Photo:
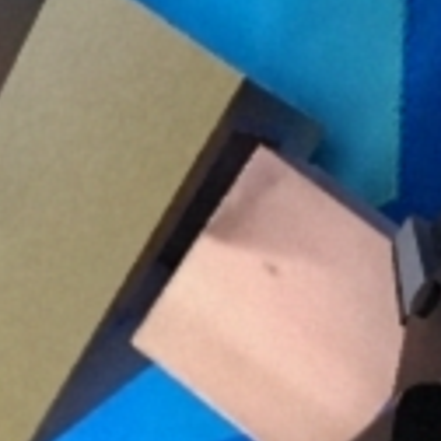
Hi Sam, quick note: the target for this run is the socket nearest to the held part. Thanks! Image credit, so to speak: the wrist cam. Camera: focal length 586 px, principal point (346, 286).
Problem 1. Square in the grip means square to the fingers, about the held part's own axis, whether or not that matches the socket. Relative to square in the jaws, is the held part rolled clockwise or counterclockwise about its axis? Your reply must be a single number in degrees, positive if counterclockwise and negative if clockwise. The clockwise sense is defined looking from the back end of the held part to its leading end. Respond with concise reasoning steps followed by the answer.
Across its leading end, its midline runs from (181, 321) to (292, 156)
Square in the fingers, that would run from (189, 317) to (286, 155)
So it's rolled about 10° clockwise
So: -10
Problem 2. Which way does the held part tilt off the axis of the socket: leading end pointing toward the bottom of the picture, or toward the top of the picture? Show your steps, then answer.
Leading end at (235, 241)
30 mm back along its center line: (336, 318)
If it were straight, that would be at (339, 312)
The difference has a component of 6.6 px toward the bottom of the picture
At about 4.23 px/mm, that's 6.6 / 4.23 = 1.6 mm
Its back end leans asin(1.6 / 30) = 3° that way, so its leading end points toward the top of the picture
So: up
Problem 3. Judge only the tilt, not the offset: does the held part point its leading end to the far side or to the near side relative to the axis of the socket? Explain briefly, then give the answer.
If it were straight, the held part would be seen about 81° from end-on
It's seen about 75° from end-on
Its back end leans 81 - 75 = 6° to the near side, so its leading end points to the far side
So: far side
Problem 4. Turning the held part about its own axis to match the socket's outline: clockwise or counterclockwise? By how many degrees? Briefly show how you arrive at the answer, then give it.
Across its leading end, its midline runs from (181, 321) to (292, 156)
Matched to the socket, that would run from (182, 321) to (292, 156)
So it's rolled about 1° clockwise
So: counterclockwise, 1°
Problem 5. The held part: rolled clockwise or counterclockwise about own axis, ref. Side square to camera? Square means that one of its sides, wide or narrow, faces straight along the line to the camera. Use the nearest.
counterclockwise
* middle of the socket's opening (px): (209, 223)
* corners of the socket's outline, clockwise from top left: (233, 130), (282, 142), (193, 284), (114, 328)
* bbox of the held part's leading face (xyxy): [129, 143, 315, 343]
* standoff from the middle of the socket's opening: 9.9 mm
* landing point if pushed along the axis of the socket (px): (200, 218)
